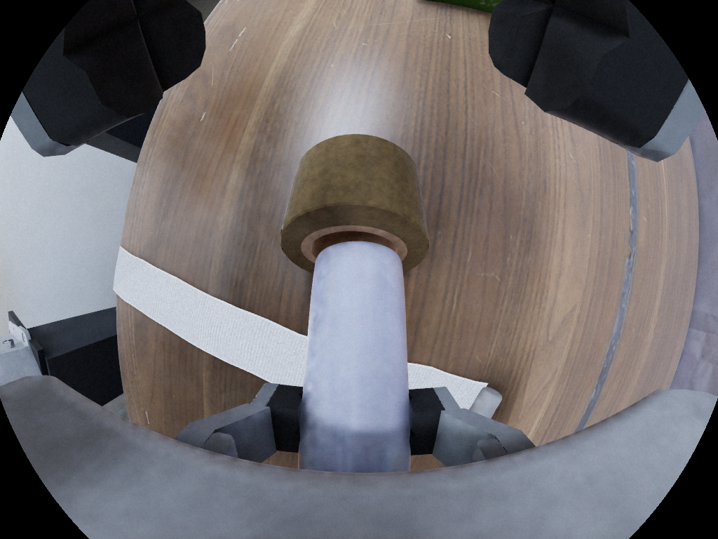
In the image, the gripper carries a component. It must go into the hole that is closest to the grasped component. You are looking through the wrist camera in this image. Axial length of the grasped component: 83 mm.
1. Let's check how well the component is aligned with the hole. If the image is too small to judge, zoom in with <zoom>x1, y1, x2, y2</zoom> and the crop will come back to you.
<zoom>210, 140, 600, 530</zoom>
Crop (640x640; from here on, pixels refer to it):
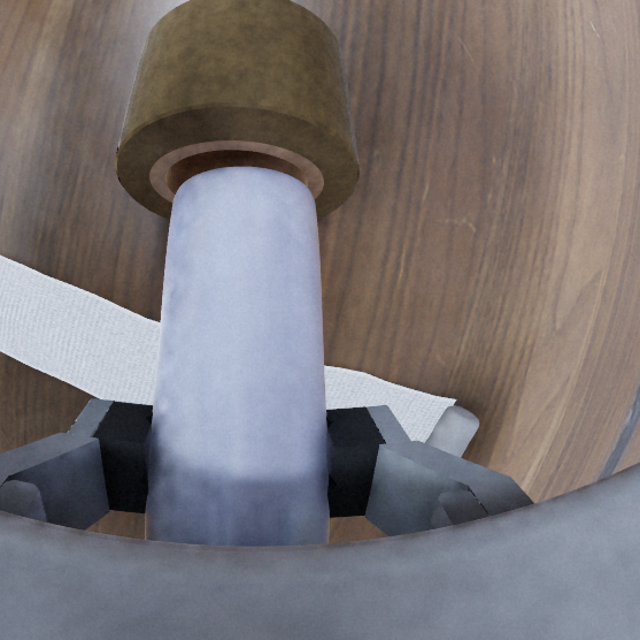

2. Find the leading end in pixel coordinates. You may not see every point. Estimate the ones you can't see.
(244, 201)

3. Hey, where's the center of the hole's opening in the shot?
(236, 184)

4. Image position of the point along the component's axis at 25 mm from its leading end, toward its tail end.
(242, 296)

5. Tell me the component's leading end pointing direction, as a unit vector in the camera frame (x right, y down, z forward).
[0.02, -0.85, 0.53]

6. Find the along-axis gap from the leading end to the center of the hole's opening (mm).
4

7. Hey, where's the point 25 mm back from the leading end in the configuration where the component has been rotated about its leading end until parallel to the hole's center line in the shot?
(240, 299)

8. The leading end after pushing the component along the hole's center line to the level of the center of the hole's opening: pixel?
(244, 186)

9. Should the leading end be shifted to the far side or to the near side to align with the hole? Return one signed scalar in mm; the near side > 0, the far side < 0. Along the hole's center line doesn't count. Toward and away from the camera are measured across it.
1

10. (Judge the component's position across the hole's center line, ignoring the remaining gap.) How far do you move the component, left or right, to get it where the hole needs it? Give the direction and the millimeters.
2 mm left

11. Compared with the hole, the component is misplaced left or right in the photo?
Right

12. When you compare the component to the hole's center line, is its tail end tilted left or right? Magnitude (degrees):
0.6° right

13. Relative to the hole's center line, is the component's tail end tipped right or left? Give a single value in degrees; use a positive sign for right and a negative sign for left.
0.6

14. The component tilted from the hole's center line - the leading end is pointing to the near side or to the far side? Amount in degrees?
6.0° to the far side

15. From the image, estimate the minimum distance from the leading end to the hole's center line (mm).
2
